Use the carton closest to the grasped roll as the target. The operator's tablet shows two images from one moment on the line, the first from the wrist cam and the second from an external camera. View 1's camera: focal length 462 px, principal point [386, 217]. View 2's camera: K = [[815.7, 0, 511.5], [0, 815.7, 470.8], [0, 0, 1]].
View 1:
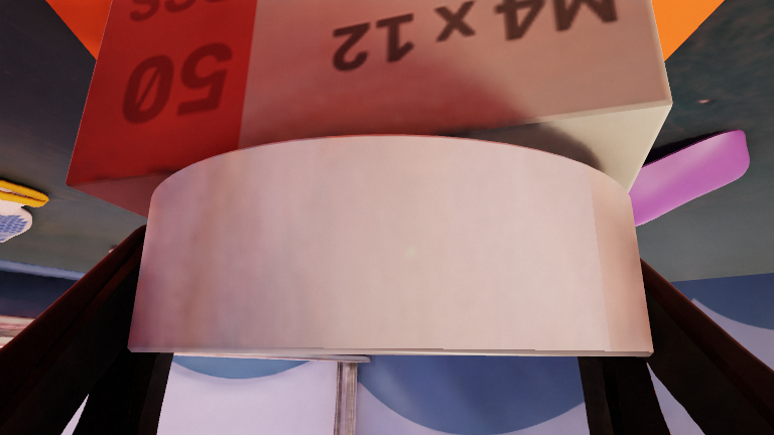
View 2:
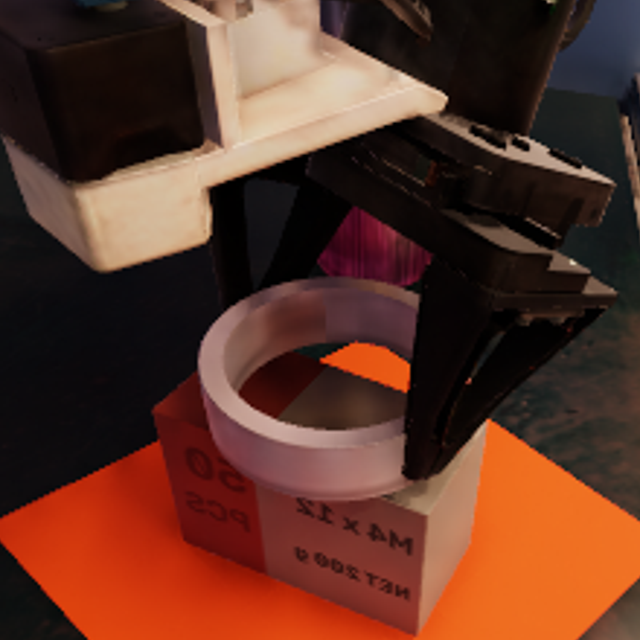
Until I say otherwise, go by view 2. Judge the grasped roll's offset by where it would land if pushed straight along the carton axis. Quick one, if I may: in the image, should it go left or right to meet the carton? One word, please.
left
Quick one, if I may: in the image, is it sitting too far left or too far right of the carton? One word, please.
right
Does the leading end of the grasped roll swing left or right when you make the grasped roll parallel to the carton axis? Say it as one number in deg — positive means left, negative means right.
1
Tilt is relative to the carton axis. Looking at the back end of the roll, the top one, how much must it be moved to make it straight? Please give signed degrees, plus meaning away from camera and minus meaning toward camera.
+2°
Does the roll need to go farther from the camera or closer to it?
Farther from the camera, by 2.8 mm.
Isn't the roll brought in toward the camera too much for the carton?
Yes
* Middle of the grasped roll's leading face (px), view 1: [390, 230]
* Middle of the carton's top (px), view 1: [363, 207]
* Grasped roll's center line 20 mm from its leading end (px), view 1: [389, 332]
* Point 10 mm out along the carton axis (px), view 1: [361, 253]
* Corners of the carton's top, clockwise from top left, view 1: [58, 186], [679, 103], [615, 224], [226, 252]
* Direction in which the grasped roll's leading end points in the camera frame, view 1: [0.01, -0.96, 0.28]
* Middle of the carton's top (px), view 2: [325, 414]
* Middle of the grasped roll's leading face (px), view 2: [341, 407]
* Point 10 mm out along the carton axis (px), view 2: [324, 392]
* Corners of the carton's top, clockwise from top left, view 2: [149, 409], [239, 330], [489, 419], [428, 516]
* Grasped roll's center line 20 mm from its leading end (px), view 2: [338, 362]
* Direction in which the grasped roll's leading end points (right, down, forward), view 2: [-0.11, 0.68, 0.73]
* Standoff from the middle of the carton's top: 5.8 mm
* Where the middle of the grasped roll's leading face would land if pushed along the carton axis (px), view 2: [341, 419]
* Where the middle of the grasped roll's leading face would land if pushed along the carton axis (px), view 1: [390, 203]
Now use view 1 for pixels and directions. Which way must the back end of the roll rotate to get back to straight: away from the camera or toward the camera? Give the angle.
Toward the camera, 2°
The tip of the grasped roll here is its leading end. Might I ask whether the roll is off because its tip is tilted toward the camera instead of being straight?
Yes
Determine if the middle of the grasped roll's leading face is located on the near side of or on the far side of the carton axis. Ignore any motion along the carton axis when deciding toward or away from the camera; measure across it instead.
Near side
